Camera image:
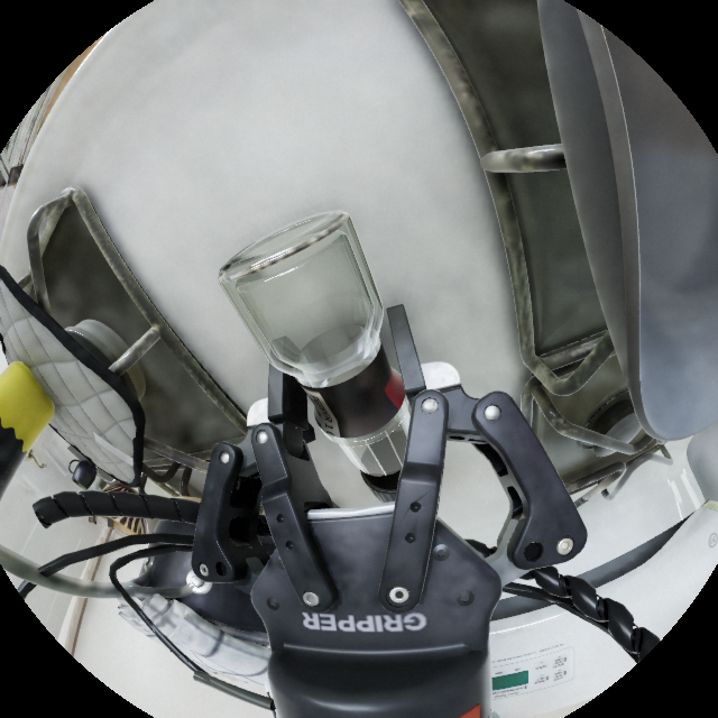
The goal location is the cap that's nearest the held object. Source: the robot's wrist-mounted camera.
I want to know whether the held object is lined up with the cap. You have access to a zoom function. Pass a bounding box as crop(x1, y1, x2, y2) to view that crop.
crop(190, 120, 600, 530)
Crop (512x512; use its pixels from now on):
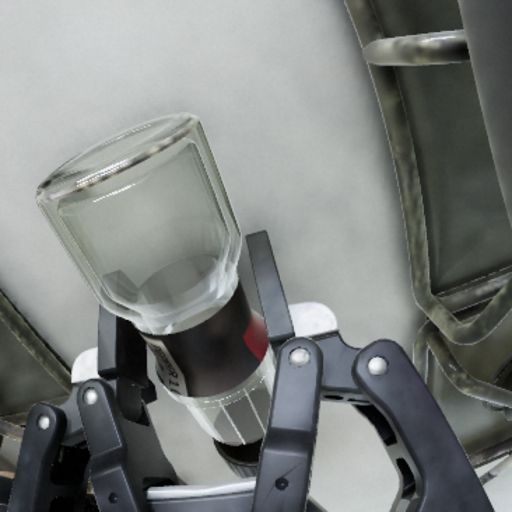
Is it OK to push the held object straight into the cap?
No. Tilt the held object's tail end 2.7 degrees away from the camera, pivoting on its leading end. Shift the held object 2.4 mm right and 2.1 mm toward the camera. Then push it straight in.
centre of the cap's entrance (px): [255, 424]
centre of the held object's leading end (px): [242, 408]
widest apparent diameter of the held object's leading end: 83 px
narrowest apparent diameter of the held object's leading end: 67 px
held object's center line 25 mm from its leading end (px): [224, 375]
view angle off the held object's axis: 35.4 degrees
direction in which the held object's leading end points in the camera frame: [0.33, 0.73, 0.60]
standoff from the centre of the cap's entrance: 12.9 mm
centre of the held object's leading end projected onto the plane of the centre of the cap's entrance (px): [249, 423]
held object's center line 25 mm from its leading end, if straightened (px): [224, 372]
